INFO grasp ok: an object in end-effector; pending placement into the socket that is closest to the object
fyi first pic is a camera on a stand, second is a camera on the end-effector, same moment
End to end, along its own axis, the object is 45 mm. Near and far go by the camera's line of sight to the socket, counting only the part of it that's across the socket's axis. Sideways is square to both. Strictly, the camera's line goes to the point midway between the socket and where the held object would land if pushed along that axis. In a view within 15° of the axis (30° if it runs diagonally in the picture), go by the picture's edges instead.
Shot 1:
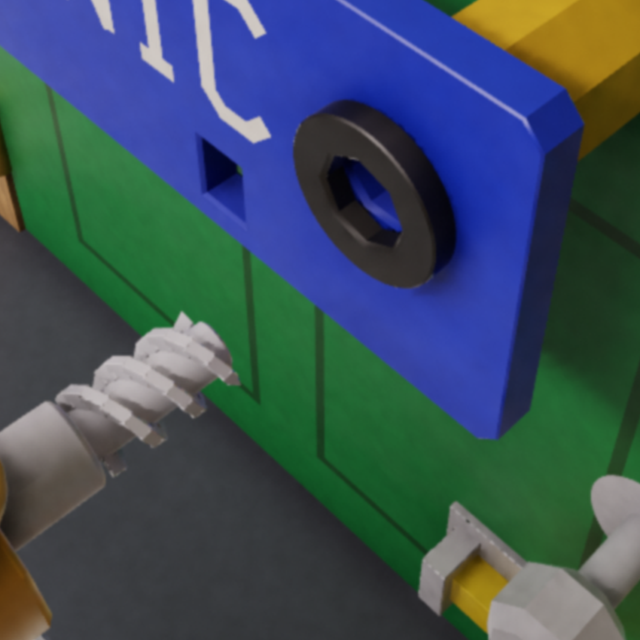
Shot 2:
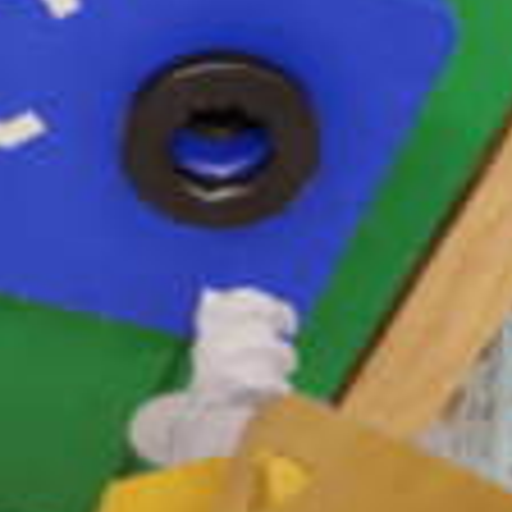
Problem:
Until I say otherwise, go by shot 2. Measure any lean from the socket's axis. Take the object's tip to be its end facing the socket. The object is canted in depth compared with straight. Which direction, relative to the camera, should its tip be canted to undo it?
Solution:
Away from the camera
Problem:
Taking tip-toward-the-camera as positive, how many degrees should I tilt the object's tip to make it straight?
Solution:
-2.3 degrees
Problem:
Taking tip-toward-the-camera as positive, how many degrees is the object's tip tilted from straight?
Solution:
2.3 degrees
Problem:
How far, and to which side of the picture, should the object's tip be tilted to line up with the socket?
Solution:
4.8° to the left
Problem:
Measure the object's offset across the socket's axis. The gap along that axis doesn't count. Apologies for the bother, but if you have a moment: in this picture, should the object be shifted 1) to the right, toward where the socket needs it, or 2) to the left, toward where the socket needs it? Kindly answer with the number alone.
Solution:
2
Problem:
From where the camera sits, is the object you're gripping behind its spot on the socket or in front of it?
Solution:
Behind
